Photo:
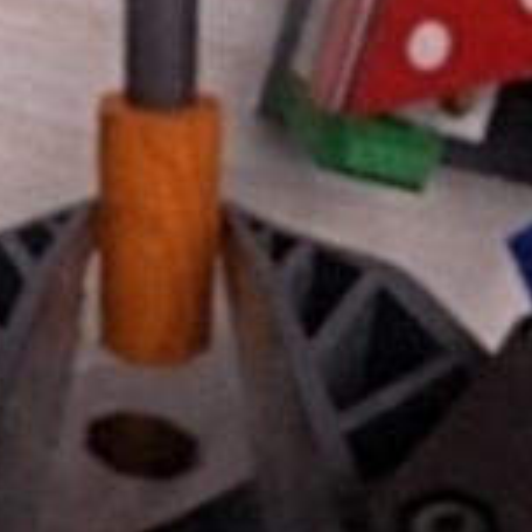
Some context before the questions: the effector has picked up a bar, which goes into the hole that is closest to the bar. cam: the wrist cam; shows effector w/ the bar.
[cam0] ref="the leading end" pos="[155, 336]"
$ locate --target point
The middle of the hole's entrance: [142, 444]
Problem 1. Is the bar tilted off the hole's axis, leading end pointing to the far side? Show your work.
If it were straight, the bar would be seen about 62° from end-on
It's seen about 55° from end-on
Its back end leans 62 - 55 = 7° to the near side, so its leading end points to the far side
=> Yes

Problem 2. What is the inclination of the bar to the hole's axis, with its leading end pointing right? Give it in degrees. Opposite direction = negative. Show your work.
Leading end at [155, 336]
50 mm back along its center line: [161, 22]
If it were straight, that would be at [225, 23]
The difference has a component of 61.0 px left
At about 7.26 px/mm, that's 61.0 / 7.26 = 8.4 mm
Its back end leans asin(8.4 / 50) = 10° that way, so its leading end points right
=> 10

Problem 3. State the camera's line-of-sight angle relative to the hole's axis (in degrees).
54

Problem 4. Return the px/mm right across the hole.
6.2

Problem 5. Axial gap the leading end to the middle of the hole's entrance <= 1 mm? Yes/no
No

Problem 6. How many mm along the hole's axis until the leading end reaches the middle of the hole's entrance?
19.4 mm

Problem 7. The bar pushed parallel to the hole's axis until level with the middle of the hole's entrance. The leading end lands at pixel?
[132, 433]
